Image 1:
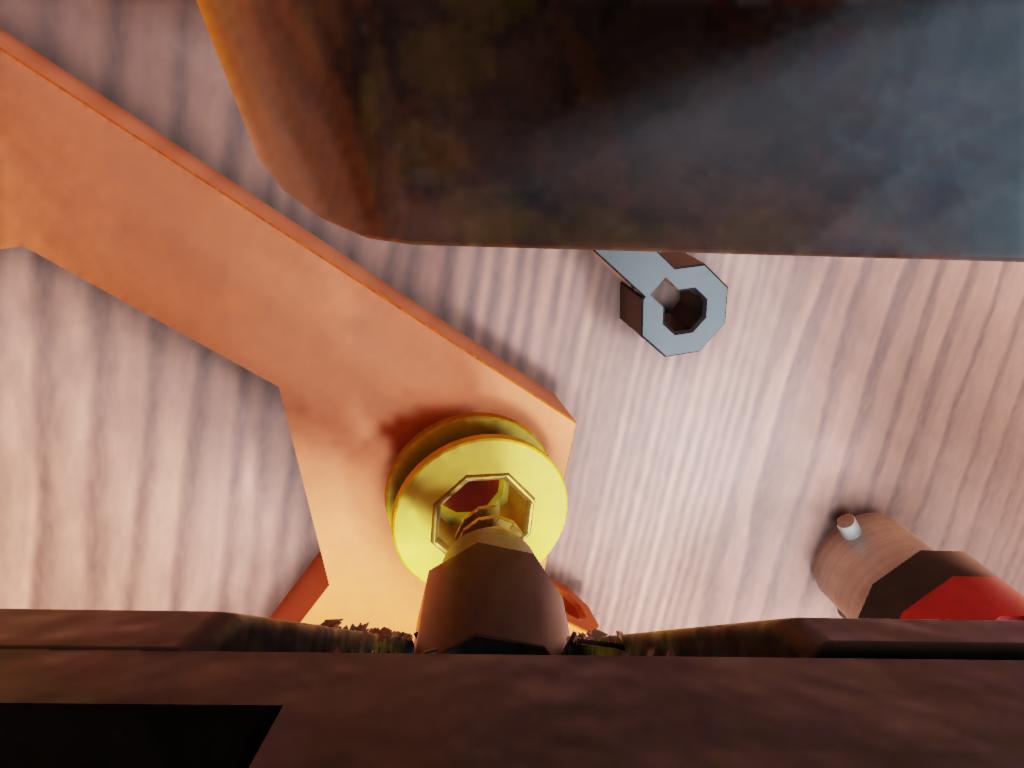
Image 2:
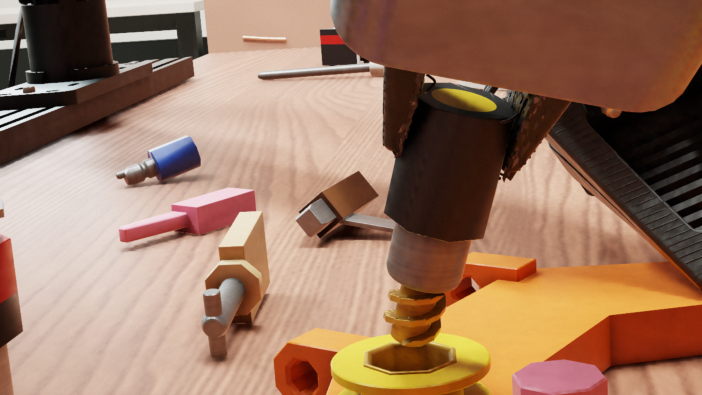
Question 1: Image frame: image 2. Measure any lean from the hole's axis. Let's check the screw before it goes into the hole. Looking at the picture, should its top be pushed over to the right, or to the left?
Left
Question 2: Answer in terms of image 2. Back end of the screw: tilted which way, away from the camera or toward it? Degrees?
Toward the camera, 10.1°
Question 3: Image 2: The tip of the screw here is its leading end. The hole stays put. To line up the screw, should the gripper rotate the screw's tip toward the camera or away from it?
Rotate the tip 10.1° toward the camera.
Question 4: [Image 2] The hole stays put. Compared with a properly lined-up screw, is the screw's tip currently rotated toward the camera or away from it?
The tip is rotated 10.1° away from the camera.
